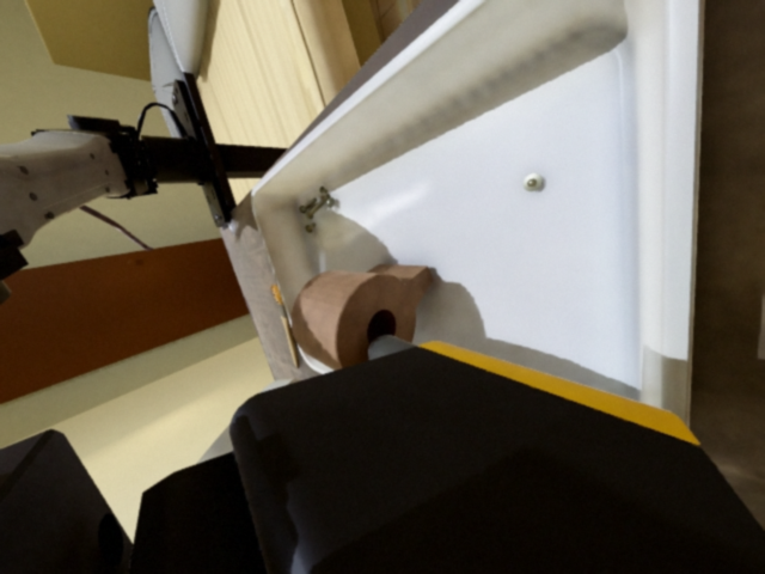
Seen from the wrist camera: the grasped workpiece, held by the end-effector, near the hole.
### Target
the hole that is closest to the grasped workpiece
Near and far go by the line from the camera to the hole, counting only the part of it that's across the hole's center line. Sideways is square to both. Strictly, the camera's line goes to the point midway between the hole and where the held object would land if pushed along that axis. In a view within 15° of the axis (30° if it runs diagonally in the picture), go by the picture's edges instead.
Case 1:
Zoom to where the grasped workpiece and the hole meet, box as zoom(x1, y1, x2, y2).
zoom(300, 290, 440, 430)
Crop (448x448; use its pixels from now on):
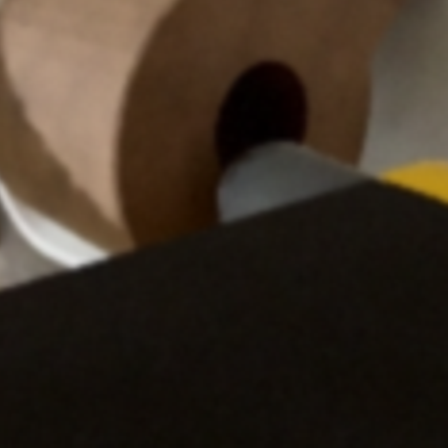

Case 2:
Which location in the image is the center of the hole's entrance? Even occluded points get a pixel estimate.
[264, 125]

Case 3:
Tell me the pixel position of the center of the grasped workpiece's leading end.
[251, 185]

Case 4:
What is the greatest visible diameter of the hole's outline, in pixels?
132 px

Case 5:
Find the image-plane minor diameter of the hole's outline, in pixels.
89 px

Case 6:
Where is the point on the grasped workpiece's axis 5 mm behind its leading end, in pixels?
[268, 197]

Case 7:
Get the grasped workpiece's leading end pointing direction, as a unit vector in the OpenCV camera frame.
[-0.52, -0.12, 0.84]

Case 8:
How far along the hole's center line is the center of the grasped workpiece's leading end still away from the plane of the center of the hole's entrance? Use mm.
1.3 mm

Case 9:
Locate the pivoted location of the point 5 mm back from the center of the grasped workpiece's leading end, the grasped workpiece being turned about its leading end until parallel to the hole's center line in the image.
[275, 194]

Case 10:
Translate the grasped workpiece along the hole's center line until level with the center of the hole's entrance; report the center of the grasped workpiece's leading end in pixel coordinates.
[245, 183]

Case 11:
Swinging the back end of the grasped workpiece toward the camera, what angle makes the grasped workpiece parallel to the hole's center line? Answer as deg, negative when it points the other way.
-11.8

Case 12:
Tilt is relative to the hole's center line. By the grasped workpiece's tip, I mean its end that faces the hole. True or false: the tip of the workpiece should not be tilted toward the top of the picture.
True

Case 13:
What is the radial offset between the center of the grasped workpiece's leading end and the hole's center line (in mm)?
9.2 mm
